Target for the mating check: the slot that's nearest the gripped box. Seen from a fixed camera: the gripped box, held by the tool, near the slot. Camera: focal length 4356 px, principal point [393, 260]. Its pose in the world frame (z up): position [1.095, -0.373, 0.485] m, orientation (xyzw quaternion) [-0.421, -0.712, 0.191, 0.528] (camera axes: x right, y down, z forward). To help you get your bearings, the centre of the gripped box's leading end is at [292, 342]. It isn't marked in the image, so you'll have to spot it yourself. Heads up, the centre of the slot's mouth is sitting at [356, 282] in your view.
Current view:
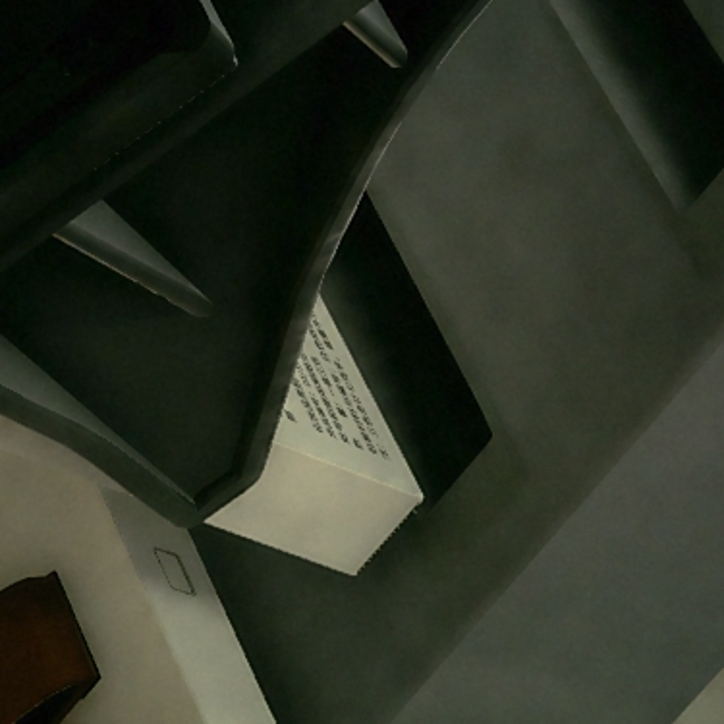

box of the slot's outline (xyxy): [230, 62, 495, 522]
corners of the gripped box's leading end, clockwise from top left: [233, 125], [427, 498], [355, 579], [169, 202]
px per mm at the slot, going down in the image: 7.5
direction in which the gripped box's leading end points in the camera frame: [0.71, 0.30, 0.63]
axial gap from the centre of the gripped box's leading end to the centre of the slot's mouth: 4.1 mm
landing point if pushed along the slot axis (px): [314, 351]
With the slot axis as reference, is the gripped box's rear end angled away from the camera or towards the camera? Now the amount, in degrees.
towards, 1°
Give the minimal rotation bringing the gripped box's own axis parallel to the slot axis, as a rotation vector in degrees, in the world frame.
[1, 1, 0]
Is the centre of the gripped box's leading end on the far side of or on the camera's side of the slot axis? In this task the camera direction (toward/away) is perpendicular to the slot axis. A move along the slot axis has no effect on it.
far side
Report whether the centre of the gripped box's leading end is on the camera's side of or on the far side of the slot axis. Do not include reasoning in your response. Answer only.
far side
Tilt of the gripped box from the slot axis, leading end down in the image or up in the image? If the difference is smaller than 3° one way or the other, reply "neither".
neither
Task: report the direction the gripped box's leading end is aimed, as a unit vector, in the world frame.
[-0.52, 0.86, -0.03]
